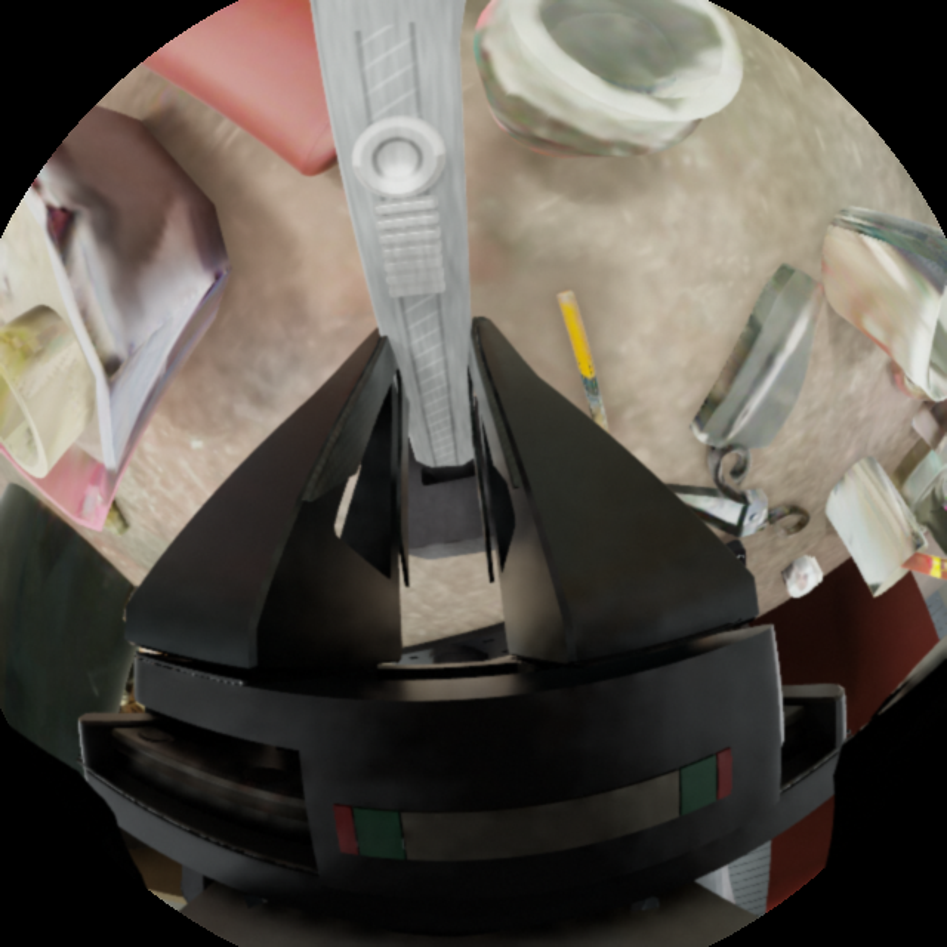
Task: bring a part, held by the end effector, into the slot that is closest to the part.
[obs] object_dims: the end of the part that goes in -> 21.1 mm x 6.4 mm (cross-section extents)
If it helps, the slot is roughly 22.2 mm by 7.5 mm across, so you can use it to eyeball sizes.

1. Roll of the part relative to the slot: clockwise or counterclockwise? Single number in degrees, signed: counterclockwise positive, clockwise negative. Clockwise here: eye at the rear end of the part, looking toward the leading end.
-3

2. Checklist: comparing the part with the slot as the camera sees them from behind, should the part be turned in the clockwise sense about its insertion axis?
No

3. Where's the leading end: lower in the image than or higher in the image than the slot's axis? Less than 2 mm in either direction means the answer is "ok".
Higher

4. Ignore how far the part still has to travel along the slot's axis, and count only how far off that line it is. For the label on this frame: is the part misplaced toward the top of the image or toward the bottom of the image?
Top

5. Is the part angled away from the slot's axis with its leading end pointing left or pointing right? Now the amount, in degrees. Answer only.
Left, 13°

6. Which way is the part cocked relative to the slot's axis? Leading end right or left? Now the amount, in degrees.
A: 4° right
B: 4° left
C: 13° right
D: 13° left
D

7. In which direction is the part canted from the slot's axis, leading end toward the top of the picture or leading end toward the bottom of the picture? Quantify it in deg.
Down, 11°

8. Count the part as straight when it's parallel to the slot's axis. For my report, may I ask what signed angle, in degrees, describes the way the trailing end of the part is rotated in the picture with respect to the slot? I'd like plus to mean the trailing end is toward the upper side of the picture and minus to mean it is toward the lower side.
+11°

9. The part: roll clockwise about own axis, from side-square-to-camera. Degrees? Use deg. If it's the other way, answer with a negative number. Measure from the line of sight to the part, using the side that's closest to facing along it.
6
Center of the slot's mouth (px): (449, 471)
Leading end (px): (446, 460)
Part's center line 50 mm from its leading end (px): (431, 355)
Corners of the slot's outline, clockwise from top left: (420, 467), (477, 455), (480, 474), (422, 486)
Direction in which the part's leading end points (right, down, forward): [0.02, 0.49, 0.87]
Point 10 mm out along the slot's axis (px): (440, 462)
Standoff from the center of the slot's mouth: 3 mm
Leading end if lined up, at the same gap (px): (446, 468)
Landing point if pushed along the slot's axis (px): (449, 463)
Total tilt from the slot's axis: 17°
